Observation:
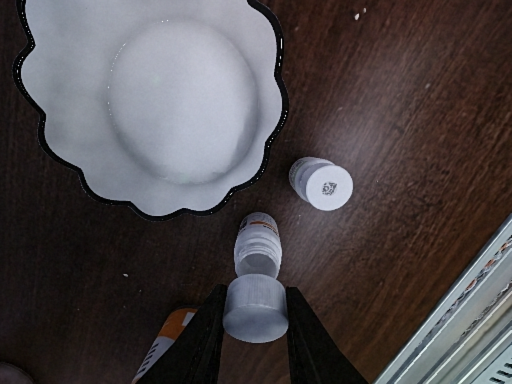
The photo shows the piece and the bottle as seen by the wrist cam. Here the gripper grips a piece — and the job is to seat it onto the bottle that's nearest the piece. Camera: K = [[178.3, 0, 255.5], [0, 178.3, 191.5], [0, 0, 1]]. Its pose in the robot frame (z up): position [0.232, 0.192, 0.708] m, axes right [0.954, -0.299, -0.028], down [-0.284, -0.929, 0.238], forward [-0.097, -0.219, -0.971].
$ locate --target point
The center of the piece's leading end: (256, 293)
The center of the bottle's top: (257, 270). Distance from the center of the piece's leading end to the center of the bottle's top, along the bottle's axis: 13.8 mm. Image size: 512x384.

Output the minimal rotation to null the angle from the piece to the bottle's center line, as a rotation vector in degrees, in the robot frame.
[-12, 4, 0]
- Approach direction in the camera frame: [0.03, -0.24, 0.97]
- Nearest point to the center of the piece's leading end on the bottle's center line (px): (256, 288)
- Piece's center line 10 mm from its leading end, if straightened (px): (255, 310)

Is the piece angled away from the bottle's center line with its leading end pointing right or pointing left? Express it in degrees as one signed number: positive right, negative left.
0
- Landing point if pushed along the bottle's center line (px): (256, 274)

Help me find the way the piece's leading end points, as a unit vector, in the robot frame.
[0.07, 0.20, -0.98]
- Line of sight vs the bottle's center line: 38 degrees

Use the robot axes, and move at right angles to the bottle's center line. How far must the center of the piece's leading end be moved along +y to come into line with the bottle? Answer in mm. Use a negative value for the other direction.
2.8
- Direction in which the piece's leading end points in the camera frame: [0.03, -0.44, 0.90]

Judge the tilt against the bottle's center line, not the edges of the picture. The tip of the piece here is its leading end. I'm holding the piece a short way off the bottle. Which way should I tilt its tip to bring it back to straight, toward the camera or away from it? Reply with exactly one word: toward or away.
away

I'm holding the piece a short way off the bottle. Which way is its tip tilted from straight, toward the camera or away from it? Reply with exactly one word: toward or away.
toward
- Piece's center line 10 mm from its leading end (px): (255, 314)

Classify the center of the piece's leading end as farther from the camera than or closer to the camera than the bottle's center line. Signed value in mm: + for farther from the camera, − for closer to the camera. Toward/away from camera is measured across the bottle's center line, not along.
3.0

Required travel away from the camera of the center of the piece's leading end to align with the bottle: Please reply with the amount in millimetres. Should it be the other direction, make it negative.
-3.0
